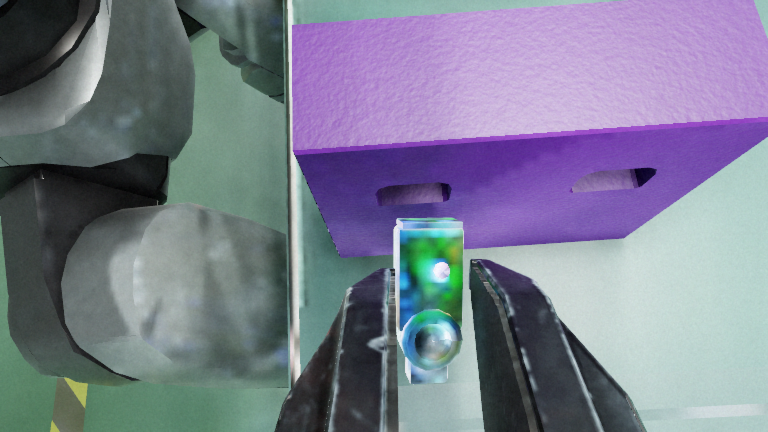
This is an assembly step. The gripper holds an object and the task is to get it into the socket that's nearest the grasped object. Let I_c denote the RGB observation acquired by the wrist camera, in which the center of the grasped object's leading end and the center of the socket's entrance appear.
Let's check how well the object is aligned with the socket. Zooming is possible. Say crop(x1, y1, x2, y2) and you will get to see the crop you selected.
crop(240, 130, 540, 430)
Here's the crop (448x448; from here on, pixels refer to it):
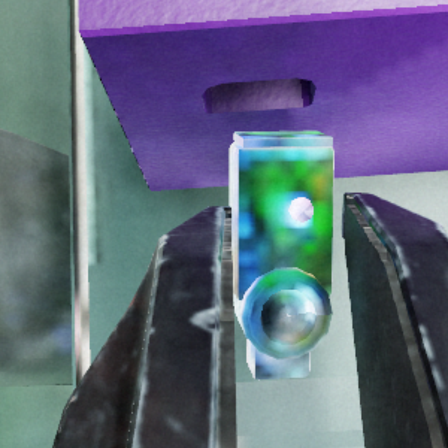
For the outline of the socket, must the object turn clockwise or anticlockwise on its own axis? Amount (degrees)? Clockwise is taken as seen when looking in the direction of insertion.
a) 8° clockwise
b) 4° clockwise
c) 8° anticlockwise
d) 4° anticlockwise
c
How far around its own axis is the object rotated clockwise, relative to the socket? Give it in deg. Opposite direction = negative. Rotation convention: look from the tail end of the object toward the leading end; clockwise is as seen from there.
8
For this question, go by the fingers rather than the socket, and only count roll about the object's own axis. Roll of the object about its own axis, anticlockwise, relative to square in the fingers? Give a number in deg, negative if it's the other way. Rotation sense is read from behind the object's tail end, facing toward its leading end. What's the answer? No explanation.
-8
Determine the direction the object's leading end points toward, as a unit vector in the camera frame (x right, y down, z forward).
[0.00, -1.00, -0.10]
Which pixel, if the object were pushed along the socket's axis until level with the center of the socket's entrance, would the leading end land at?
(279, 105)
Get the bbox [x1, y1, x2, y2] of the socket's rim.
[202, 78, 315, 113]
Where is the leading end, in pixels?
(281, 134)
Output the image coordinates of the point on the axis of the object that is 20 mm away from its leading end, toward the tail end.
(280, 282)
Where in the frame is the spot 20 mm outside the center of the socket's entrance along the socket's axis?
(272, 251)
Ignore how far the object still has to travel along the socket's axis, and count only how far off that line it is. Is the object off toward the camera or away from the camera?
away from the camera
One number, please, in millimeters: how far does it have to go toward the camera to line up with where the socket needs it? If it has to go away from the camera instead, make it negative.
+4.1 mm
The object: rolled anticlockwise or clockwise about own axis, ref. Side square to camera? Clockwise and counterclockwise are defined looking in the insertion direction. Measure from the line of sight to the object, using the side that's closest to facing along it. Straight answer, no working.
clockwise
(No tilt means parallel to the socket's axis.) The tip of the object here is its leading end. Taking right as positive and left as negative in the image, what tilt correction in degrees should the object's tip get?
-5°
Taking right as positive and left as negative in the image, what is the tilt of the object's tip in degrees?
5°
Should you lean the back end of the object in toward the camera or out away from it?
toward
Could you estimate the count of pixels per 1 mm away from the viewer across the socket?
2.8
